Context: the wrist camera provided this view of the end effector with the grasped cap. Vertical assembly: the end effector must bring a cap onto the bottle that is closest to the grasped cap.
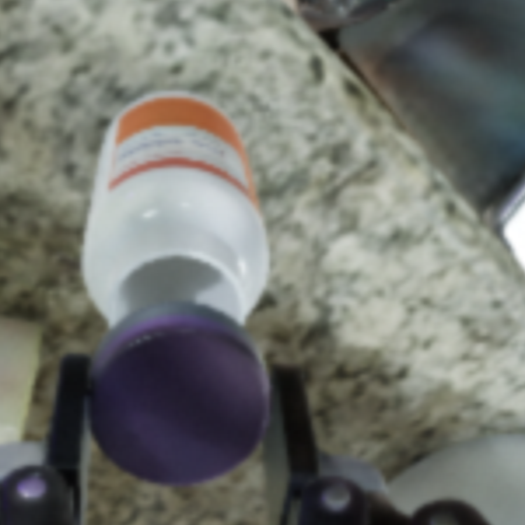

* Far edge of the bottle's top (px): (177, 368)
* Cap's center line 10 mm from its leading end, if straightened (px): (177, 410)
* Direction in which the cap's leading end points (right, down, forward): [-0.01, -0.37, 0.93]
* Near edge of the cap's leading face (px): (174, 300)
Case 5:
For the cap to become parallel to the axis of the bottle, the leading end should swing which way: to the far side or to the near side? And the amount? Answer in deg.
Near side, 9 deg
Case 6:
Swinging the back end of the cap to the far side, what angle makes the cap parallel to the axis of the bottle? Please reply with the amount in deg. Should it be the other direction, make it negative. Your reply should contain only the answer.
9
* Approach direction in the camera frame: [0.01, -0.52, 0.86]
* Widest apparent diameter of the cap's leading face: 176 px
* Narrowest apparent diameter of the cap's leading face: 154 px
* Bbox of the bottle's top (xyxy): [107, 250, 247, 367]
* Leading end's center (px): (177, 381)
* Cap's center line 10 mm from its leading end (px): (178, 404)
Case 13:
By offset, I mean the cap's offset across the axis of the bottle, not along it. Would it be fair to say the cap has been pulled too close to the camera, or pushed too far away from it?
pushed
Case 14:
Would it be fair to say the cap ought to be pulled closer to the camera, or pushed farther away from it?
pulled
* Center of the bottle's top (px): (176, 311)
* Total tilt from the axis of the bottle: 10 deg
